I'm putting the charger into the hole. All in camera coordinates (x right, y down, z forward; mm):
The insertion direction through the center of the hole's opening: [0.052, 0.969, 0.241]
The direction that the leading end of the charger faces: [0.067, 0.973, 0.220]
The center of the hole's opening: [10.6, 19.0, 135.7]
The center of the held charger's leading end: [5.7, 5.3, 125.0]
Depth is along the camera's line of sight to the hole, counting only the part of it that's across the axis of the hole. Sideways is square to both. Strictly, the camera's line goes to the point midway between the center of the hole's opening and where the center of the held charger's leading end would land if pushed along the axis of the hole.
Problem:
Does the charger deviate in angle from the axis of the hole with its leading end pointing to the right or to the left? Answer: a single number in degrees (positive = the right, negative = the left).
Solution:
1
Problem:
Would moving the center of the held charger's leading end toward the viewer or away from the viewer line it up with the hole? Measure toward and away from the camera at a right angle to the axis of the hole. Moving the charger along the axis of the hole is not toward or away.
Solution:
Away
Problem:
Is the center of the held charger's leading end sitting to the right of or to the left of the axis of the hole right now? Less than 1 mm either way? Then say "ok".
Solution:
Left
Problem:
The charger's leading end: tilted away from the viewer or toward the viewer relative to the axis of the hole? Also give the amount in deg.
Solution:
1 deg toward
